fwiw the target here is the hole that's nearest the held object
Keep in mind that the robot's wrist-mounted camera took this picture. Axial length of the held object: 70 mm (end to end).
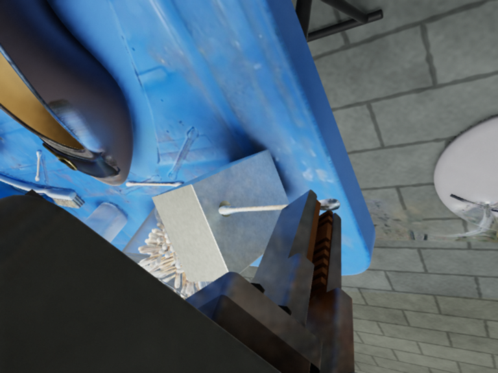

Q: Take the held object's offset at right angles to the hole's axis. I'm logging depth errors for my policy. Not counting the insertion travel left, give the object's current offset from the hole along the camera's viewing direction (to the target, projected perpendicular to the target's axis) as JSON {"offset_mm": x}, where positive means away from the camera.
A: {"offset_mm": -5}
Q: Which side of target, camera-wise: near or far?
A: Near.
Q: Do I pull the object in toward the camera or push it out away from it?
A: Push it out away from the camera, 5 mm.
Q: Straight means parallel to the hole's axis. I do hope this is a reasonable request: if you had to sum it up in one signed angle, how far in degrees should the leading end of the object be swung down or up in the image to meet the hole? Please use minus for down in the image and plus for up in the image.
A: -6.2°
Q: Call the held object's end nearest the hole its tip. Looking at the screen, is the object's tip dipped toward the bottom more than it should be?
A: No
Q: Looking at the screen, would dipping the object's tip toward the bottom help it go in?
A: Yes
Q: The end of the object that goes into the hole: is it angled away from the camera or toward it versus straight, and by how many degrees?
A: Away from the camera, 3.7°
